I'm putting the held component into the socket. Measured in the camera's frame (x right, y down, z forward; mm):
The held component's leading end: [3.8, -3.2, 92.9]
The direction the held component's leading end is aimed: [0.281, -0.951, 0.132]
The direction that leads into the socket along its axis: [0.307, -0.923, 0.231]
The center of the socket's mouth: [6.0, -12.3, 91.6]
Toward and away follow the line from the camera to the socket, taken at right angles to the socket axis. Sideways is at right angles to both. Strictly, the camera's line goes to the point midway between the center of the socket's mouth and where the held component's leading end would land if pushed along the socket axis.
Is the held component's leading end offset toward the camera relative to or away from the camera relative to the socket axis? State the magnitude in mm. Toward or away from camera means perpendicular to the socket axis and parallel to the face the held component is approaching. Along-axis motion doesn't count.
3.5 mm away

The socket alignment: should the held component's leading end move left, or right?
Left

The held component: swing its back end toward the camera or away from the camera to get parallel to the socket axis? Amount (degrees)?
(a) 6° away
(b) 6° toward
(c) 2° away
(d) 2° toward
b

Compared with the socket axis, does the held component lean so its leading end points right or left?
Left
